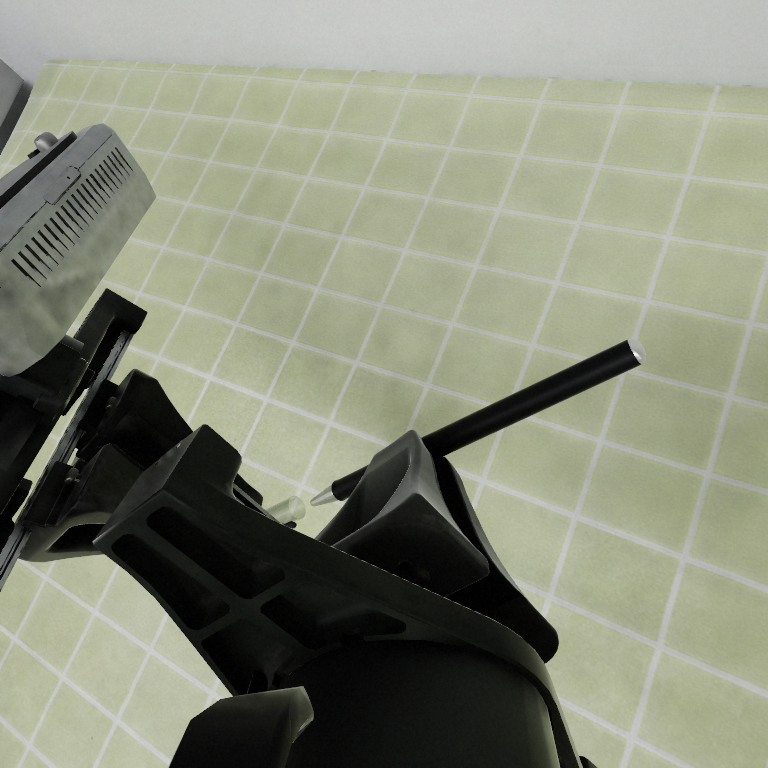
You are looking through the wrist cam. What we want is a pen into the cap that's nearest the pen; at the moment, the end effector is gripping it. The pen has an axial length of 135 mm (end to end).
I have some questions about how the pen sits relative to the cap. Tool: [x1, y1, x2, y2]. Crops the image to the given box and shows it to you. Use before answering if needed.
[270, 440, 370, 540]
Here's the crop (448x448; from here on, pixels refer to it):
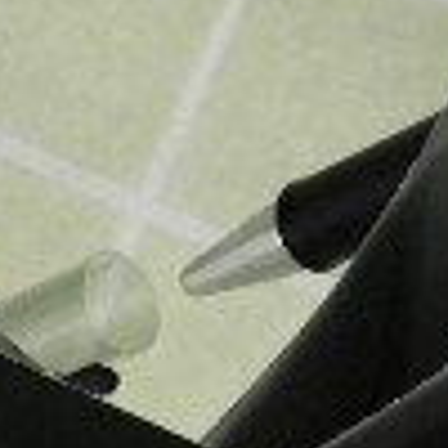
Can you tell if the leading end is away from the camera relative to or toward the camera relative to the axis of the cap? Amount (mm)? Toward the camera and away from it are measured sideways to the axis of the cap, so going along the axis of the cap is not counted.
8 mm away
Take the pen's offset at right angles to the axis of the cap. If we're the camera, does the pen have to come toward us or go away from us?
toward us
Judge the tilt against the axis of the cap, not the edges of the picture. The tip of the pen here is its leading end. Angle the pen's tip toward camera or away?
toward
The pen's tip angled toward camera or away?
away
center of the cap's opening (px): (121, 302)
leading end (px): (191, 282)
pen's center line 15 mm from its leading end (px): (306, 228)
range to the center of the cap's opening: 21.8 cm
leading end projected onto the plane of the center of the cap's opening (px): (179, 287)
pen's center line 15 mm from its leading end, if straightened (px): (314, 225)
